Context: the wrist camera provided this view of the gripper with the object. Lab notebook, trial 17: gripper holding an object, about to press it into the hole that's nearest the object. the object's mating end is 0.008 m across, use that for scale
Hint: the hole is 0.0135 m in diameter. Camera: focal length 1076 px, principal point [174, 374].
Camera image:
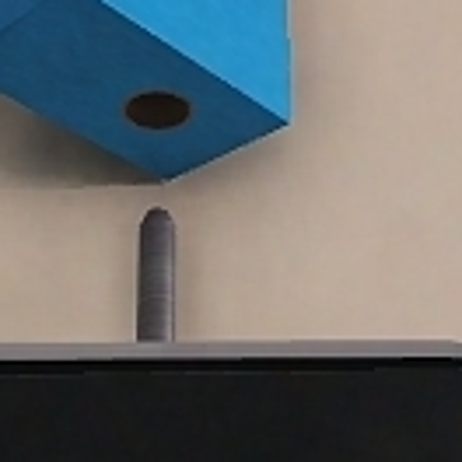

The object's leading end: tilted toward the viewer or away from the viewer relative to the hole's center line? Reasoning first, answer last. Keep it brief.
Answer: Leading end at [158, 213]
20 mm back along its center line: [157, 297]
If it were straight, that would be at [157, 302]
The difference has a component of 4.2 px toward the viewer
At about 1.96 px/mm, that's 4.2 / 1.96 = 2.1 mm
Its tail end leans asin(2.1 / 20) = 6° that way, so its leading end points away from the viewer
Final answer: Away
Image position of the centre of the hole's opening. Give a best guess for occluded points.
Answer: [157, 111]
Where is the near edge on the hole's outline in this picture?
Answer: [157, 92]
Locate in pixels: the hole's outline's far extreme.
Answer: [157, 128]
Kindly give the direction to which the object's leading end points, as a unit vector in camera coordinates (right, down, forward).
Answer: [0.00, -0.90, 0.43]
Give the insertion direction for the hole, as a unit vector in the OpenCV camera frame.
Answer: [0.00, -0.94, 0.33]
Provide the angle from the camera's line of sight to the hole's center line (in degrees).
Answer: 57°
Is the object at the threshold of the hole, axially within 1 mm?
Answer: No
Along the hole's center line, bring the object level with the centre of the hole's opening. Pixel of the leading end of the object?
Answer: [158, 118]
